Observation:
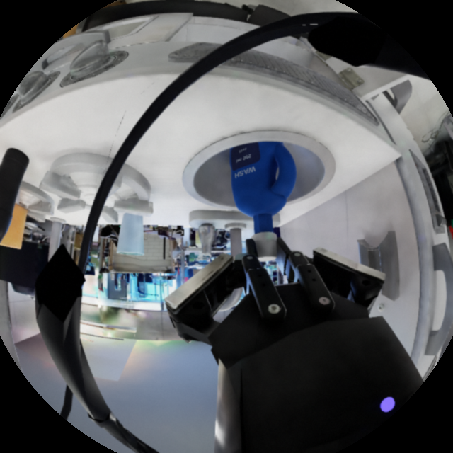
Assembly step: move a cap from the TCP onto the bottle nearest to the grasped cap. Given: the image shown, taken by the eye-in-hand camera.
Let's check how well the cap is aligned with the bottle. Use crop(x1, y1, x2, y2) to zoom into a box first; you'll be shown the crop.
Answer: crop(200, 200, 300, 300)
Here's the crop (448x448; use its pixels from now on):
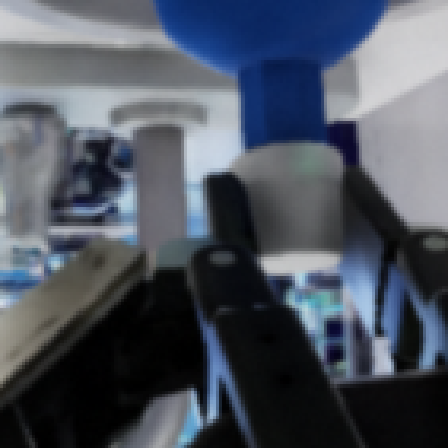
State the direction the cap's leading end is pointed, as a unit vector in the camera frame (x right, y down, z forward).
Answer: [-0.01, -0.92, 0.40]
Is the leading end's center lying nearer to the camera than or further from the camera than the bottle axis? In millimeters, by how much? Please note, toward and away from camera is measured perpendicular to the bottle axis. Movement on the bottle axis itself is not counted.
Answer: Hard to tell from this view: probably between 4 mm nearer and 11 mm further. A closer look or another angle would help.
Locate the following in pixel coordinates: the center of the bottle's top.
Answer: x=286, y=150
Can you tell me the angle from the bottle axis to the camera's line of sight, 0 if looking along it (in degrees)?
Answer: 79.0°
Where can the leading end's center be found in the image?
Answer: x=285, y=163
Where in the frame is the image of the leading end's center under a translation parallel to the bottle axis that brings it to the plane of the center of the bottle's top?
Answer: x=284, y=148
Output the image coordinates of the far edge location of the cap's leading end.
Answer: x=286, y=181
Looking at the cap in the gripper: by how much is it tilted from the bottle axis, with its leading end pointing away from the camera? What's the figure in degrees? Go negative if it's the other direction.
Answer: 9.7
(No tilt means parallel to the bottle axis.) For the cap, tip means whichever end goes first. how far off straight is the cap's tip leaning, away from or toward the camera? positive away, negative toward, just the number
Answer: +9.7°
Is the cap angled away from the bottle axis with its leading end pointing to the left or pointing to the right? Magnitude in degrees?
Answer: left, 0.7°
